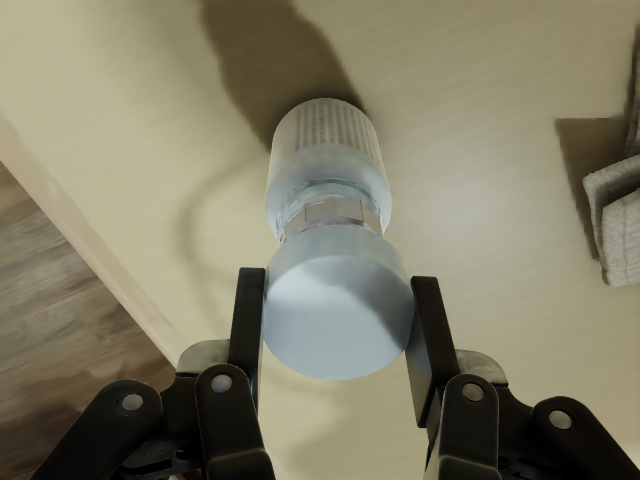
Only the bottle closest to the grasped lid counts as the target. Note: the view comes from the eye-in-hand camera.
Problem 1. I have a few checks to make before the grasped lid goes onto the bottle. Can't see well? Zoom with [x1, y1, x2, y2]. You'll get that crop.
[220, 140, 500, 420]
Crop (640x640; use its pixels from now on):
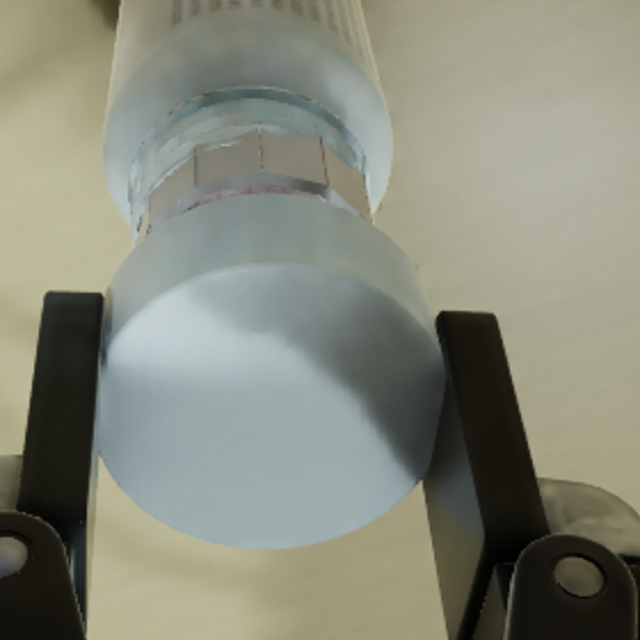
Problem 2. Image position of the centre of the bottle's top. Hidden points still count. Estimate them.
[259, 279]
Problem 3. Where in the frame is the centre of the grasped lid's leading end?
[265, 338]
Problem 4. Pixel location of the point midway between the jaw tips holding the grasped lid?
[267, 350]
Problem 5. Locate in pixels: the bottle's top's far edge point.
[266, 376]
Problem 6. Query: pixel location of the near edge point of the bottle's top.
[252, 170]
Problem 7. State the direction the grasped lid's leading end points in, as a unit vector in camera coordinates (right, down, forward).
[-0.02, -0.50, 0.86]
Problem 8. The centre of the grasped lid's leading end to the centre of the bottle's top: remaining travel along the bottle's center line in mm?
26.0 mm
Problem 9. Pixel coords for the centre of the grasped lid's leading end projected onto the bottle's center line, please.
[267, 390]
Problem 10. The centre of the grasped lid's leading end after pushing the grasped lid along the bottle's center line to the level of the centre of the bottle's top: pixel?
[257, 230]
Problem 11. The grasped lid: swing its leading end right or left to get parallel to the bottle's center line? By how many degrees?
0°
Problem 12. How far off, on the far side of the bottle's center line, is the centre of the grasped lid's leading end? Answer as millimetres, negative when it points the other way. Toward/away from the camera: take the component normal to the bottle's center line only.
-8.9
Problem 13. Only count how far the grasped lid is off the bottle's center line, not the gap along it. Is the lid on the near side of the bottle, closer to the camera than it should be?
Yes
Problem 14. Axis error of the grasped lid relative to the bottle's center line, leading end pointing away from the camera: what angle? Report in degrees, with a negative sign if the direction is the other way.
3
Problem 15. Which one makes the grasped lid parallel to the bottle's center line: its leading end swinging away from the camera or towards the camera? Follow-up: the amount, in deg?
towards, 3°
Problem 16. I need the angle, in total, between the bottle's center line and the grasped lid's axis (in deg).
3°
